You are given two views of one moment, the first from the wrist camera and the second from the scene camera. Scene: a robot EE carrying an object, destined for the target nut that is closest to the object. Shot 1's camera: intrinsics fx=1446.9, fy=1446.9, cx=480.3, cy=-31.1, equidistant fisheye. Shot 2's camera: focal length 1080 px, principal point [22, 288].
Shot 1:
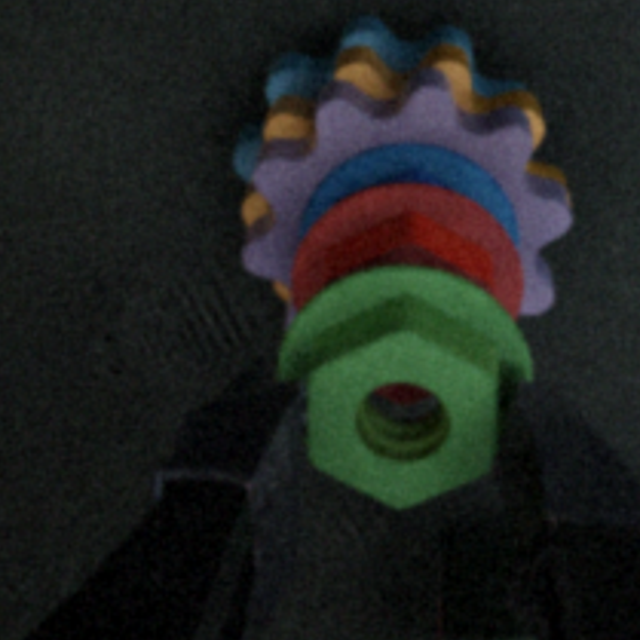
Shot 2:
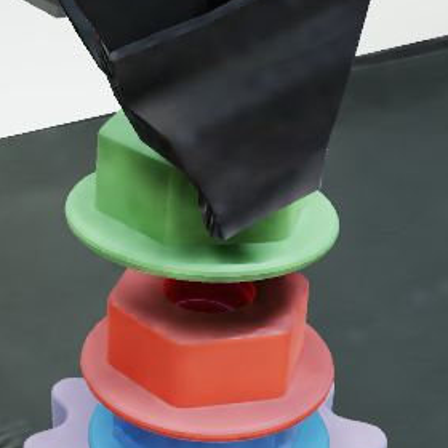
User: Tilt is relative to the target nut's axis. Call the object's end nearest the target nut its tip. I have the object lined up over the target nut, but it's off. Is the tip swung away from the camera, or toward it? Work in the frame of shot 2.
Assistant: Toward the camera.
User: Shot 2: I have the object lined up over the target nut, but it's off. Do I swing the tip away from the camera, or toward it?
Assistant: Away from the camera.
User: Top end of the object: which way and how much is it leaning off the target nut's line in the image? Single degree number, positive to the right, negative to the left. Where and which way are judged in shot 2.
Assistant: 2°
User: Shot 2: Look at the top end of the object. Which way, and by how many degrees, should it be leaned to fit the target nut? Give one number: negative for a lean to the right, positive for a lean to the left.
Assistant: +2°
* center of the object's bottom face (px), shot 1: [404, 374]
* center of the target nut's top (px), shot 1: [407, 328]
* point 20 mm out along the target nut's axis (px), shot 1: [407, 404]
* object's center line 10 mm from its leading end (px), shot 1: [402, 412]
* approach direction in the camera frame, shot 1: [-0.05, -0.27, 0.96]
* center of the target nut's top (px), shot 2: [209, 286]
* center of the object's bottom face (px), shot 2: [199, 221]
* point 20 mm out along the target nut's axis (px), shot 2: [218, 148]
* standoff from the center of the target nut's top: 10 mm
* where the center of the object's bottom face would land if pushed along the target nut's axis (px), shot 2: [195, 286]
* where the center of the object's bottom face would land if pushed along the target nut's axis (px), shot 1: [404, 339]
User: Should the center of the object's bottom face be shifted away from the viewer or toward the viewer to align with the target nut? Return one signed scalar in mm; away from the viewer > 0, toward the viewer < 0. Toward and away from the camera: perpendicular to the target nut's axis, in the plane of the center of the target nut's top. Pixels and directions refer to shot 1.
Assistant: -2
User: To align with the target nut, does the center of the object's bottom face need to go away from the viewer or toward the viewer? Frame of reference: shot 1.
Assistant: toward
